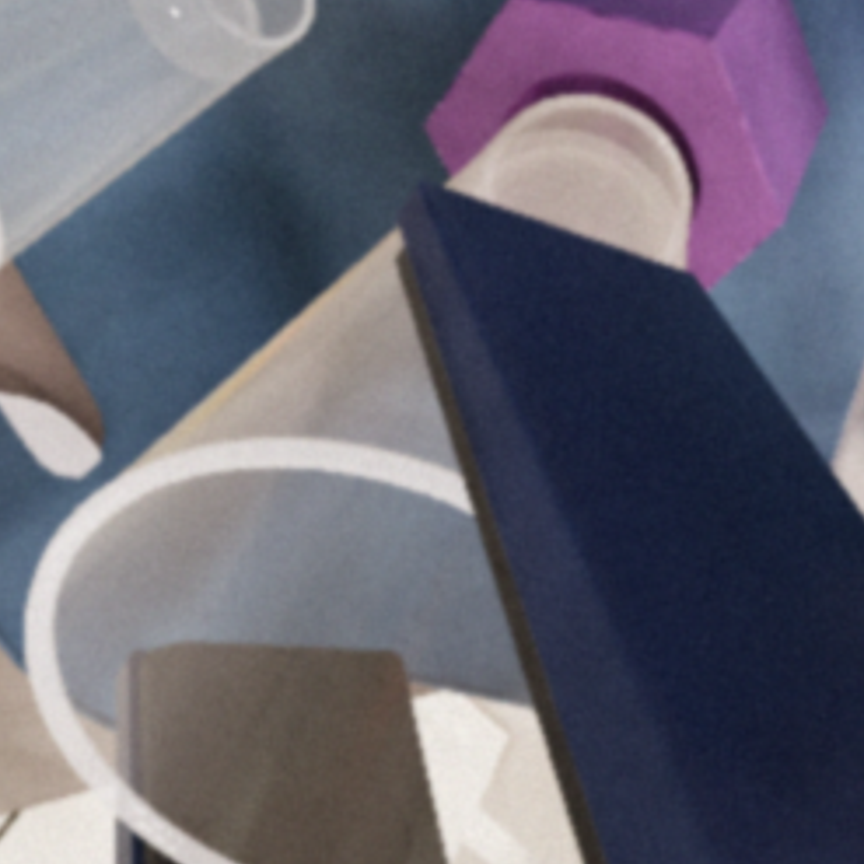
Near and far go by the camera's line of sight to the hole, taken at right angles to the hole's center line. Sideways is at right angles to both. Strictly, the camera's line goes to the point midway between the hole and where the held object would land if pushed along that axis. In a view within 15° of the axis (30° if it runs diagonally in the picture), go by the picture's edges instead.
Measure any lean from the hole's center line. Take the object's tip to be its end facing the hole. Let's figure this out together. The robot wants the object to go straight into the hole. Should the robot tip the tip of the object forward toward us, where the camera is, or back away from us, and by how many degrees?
Forward toward us, 16 degrees.

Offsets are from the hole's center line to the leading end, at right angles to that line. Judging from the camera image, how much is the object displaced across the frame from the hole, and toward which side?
1 mm toward the right

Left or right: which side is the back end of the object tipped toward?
Right

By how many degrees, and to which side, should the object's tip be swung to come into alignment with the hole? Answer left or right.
4 degrees, right

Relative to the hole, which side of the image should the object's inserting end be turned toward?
Right
